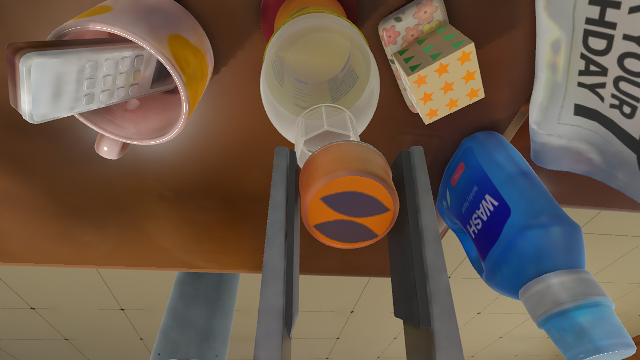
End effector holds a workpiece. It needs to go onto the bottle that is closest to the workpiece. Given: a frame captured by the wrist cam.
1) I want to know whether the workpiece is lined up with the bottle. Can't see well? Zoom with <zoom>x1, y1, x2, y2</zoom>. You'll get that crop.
<zoom>240, 40, 440, 240</zoom>
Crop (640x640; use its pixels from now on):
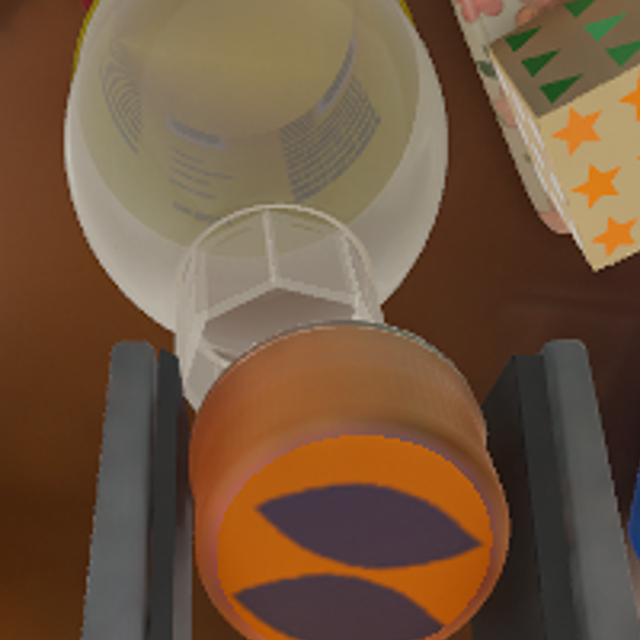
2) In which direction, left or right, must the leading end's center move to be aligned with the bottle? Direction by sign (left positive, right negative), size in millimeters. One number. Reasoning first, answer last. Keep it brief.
Leading end at (335, 453), bottle at (284, 371)
Gap along the axis ≈ 16.6 mm
Pushed straight on, it lands at (320, 366)
Its miss has a component of 36.0 px right
Scale that way ≈ 7.74 px/mm
Offset = 36.0 / 7.74 = 4.7 mm
Answer: 4.7
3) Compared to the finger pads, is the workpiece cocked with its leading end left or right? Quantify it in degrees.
0°
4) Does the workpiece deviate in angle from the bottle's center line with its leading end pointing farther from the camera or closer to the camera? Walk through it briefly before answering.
Leading end at (335, 453)
10 mm back along its center line: (344, 500)
If it were straight, that would be at (347, 516)
The difference has a component of 14.4 px closer to the camera
At about 6.32 px/mm, that's 14.4 / 6.32 = 2.3 mm
Its tail end leans asin(2.3 / 10) = 13° that way, so its leading end points farther from the camera
Answer: Farther
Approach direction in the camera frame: [-0.06, -0.68, 0.73]
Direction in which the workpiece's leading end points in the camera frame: [-0.01, -0.50, 0.87]
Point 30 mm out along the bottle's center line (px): (307, 545)
